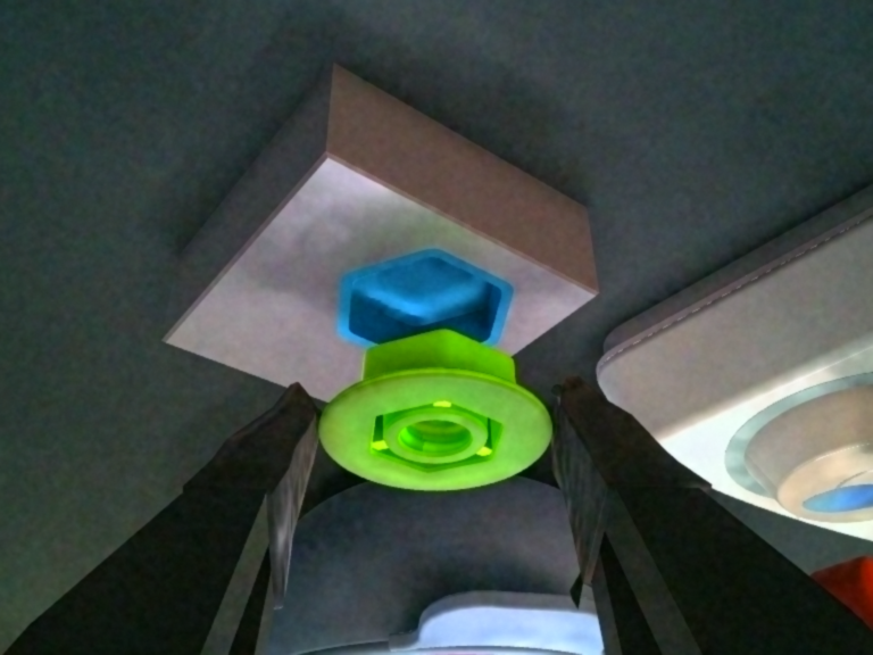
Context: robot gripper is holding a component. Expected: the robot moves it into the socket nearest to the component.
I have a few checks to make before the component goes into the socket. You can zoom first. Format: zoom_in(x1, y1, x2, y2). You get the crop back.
zoom_in(300, 220, 590, 510)
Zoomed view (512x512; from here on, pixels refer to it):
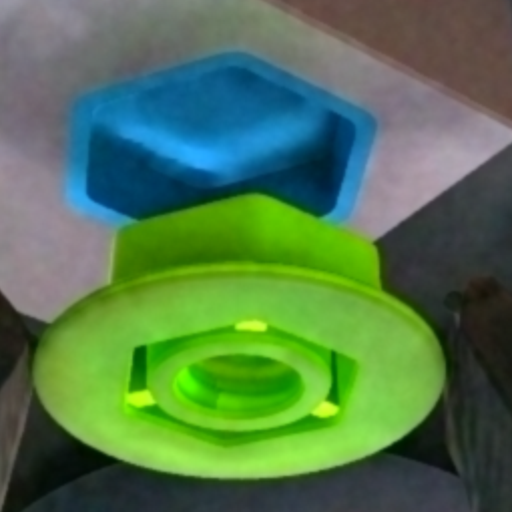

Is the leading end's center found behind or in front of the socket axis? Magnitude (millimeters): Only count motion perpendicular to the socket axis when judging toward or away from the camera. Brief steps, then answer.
Leading end at (239, 275), socket at (218, 162)
Gap along the axis ≈ 11.4 mm
Pushed straight in, it lands at (237, 179)
Its miss has a component of 17.0 px away from the viewer
Scale that way ≈ 6.31 px/mm
Offset = 17.0 / 6.31 = 2.7 mm
Answer: behind, 2.7 mm

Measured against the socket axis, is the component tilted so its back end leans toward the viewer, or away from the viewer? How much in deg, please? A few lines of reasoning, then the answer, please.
Leading end at (239, 275)
10 mm back along its center line: (239, 369)
If it were straight, that would be at (240, 368)
The difference has a component of 0.6 px away from the viewer
At about 5.75 px/mm, that's 0.6 / 5.75 = 0.1 mm
Its back end leans asin(0.1 / 10) = 1° that way, so its leading end points toward the viewer
Answer: away, 1°
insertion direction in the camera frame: [-0.01, -0.80, 0.60]
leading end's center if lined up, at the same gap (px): (218, 259)
